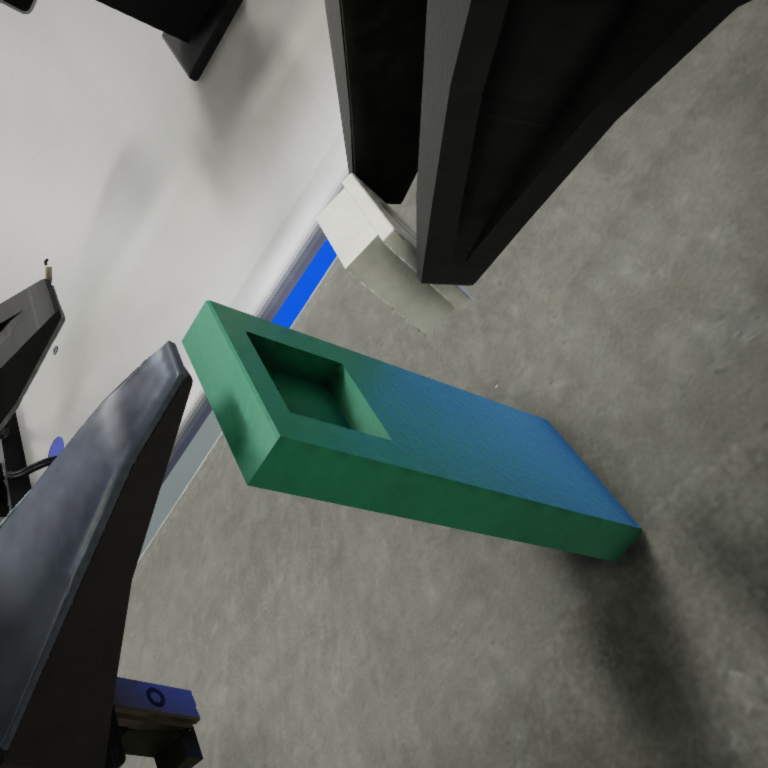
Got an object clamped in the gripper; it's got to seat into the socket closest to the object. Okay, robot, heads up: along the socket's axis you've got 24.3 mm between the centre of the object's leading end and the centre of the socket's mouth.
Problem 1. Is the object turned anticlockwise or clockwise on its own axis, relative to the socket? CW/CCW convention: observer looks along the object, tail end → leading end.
Clockwise
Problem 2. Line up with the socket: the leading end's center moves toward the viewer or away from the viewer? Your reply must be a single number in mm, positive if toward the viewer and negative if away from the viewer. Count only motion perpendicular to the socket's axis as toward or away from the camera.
-0.9
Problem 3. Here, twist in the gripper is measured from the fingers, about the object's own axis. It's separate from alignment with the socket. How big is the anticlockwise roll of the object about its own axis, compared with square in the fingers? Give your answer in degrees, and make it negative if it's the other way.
-7
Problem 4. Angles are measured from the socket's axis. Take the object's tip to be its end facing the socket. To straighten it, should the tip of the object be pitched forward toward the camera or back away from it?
The tip should be pitched back away from the camera.
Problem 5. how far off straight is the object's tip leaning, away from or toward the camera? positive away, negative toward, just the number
-7°
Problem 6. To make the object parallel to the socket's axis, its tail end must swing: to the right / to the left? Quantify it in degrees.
10° left
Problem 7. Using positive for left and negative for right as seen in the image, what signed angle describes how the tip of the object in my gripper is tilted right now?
10°
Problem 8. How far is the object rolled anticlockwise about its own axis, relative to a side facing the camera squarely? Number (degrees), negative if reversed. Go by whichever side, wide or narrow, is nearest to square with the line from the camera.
29
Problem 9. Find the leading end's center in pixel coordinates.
(369, 276)
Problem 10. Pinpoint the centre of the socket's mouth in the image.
(318, 385)
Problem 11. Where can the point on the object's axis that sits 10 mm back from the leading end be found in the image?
(407, 238)
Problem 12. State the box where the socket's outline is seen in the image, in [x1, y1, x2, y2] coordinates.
[245, 330, 392, 440]
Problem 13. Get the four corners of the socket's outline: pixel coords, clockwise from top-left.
(245, 330), (341, 363), (392, 440), (289, 412)
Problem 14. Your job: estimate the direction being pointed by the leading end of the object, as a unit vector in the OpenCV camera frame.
[-0.69, 0.69, 0.21]
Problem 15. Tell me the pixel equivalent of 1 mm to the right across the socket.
5.1
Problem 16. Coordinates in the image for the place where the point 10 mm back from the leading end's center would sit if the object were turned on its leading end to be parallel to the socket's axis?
(399, 232)
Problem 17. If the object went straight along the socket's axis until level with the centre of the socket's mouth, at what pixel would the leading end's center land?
(302, 377)
